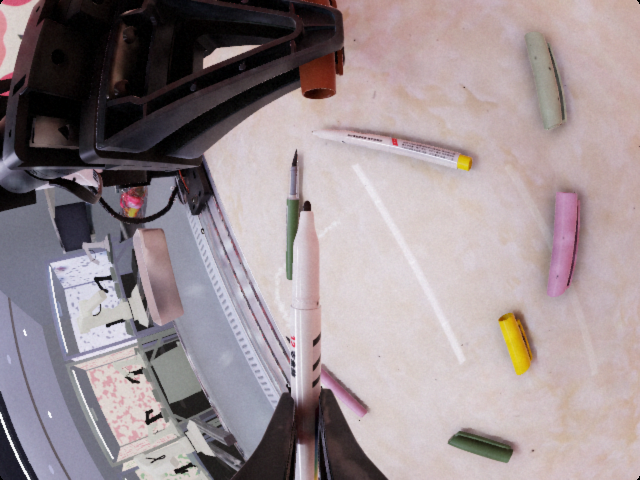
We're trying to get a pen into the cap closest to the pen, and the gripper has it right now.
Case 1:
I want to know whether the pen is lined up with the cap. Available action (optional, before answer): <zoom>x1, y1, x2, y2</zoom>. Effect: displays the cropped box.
<zoom>140, 0, 450, 310</zoom>
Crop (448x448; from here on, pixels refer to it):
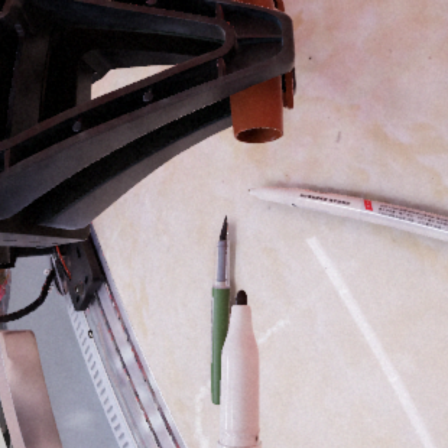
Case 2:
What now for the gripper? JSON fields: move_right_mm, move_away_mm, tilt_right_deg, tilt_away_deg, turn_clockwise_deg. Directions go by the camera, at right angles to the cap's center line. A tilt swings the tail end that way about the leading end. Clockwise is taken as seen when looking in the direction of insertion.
{"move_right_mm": 5.8, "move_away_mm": -1.7, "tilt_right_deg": 5, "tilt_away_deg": 8, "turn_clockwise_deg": 0}
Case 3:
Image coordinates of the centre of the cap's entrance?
[258, 135]
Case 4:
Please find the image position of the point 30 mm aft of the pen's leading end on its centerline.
[239, 429]
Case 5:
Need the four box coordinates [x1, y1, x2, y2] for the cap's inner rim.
[237, 128, 280, 142]
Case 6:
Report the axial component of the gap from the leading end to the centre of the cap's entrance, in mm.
33.3 mm
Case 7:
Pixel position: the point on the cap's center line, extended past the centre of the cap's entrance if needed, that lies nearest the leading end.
[269, 288]
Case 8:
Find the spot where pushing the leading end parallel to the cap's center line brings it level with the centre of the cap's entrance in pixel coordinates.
[232, 140]
